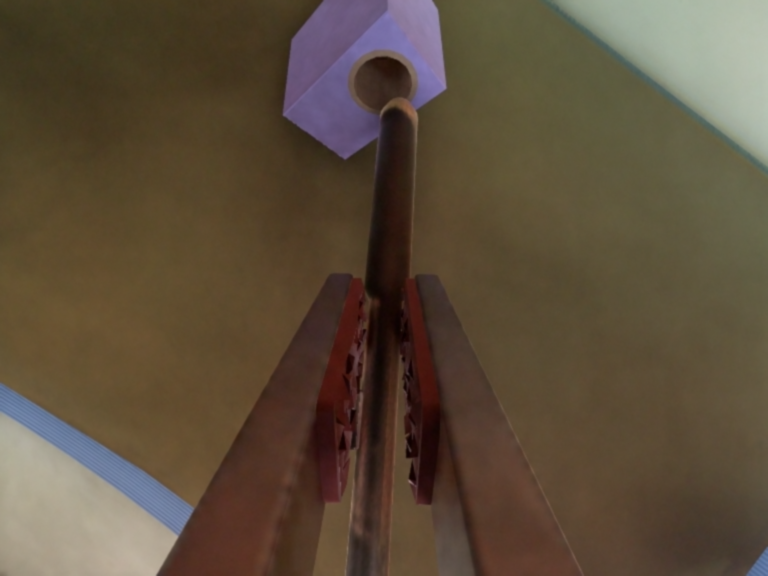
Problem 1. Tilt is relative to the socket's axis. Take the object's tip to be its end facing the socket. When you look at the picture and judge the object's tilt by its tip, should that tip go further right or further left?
The tip should go further left.
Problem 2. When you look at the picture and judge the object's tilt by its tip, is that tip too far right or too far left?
The tip is too far right.
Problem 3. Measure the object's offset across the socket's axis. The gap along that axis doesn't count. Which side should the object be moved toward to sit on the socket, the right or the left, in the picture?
left
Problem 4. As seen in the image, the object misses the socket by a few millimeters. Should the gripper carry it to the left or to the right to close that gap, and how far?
To the left, 4.8 mm
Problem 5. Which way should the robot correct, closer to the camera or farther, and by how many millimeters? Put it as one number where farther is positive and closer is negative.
-5.3 mm
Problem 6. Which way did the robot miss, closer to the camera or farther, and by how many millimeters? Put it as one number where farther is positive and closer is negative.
+5.3 mm
